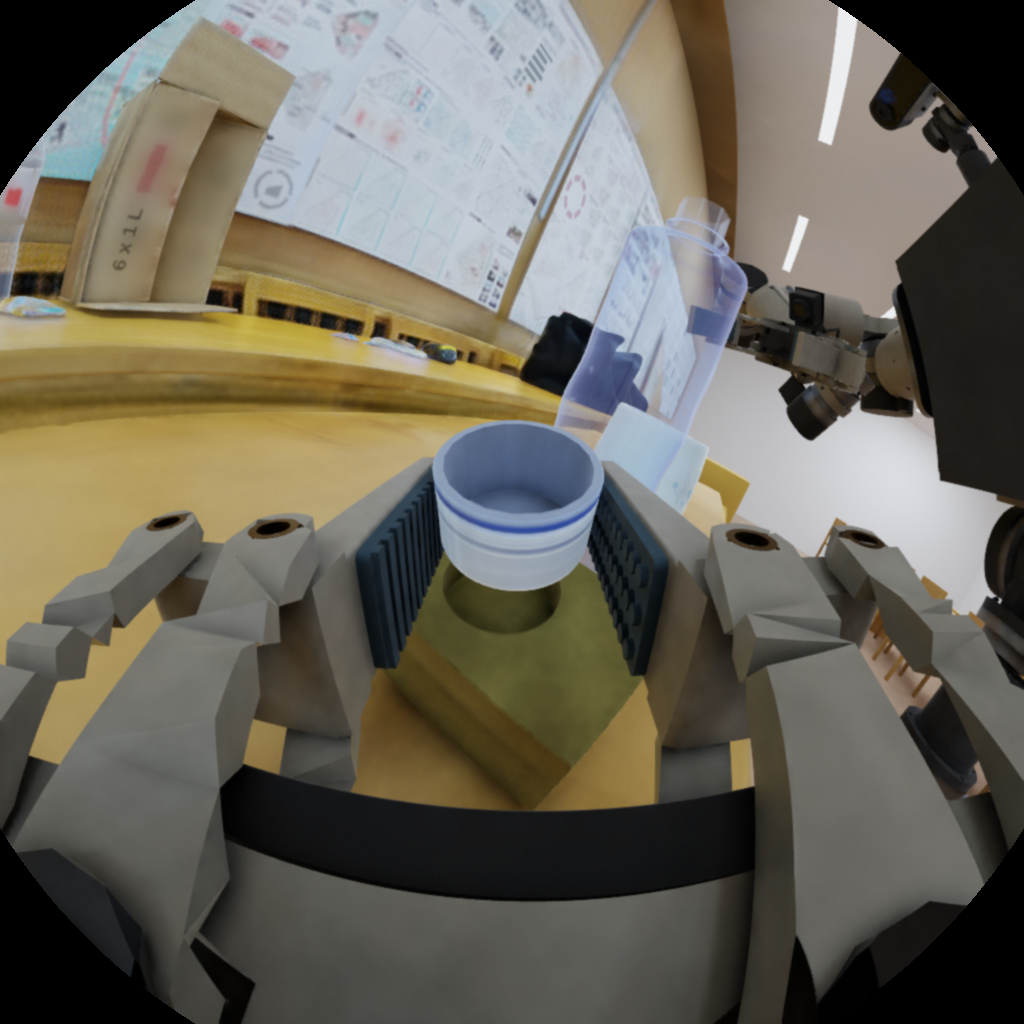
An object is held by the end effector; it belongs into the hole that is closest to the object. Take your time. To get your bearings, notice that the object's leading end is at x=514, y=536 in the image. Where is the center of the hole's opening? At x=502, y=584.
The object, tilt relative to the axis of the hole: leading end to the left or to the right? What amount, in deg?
3.5° right
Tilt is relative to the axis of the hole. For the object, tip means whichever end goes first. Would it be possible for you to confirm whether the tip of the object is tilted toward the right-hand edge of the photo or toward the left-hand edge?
It is tilted toward the right-hand edge.
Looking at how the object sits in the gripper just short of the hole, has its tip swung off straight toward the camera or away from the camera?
Its tip has swung 4.0° away from the camera.
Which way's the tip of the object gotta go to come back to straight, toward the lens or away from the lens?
Toward
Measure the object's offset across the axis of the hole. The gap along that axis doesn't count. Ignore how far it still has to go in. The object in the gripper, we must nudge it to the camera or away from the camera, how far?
Away from the camera, 15 mm.
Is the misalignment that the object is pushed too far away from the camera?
No
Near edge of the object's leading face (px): x=506, y=593
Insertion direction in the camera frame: [-0.11, 0.77, 0.62]
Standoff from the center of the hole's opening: 34 mm
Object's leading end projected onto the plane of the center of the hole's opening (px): x=500, y=623
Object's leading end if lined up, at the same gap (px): x=514, y=497
